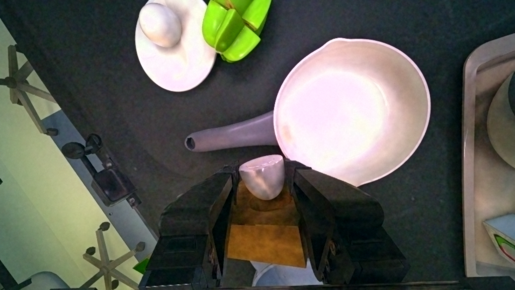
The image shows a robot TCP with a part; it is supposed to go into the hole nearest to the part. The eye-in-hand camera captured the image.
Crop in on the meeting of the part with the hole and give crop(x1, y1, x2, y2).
crop(220, 140, 320, 240)
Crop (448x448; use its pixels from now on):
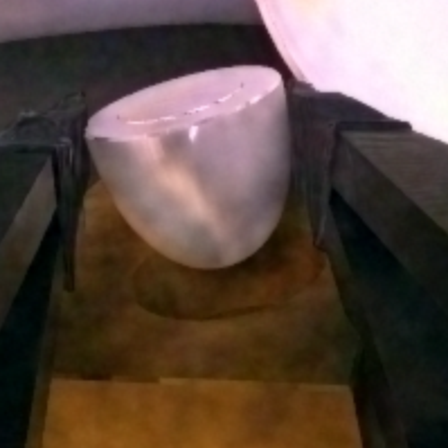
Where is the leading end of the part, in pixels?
(226, 258)
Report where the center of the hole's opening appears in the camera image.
(227, 265)
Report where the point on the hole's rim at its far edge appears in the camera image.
(219, 225)
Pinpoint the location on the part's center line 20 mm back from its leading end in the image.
(196, 155)
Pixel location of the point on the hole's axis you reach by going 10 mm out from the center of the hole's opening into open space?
(217, 214)
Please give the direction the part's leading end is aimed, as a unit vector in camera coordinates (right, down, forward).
[0.27, 0.95, 0.14]
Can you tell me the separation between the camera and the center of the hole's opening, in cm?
15.2 cm
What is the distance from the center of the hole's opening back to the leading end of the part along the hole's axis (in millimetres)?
2.1
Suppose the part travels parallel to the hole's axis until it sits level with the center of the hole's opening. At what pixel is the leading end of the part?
(228, 269)
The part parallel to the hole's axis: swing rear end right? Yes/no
Yes
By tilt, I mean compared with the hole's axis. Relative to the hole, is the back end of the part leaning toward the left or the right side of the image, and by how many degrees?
Toward the left side, 4 degrees
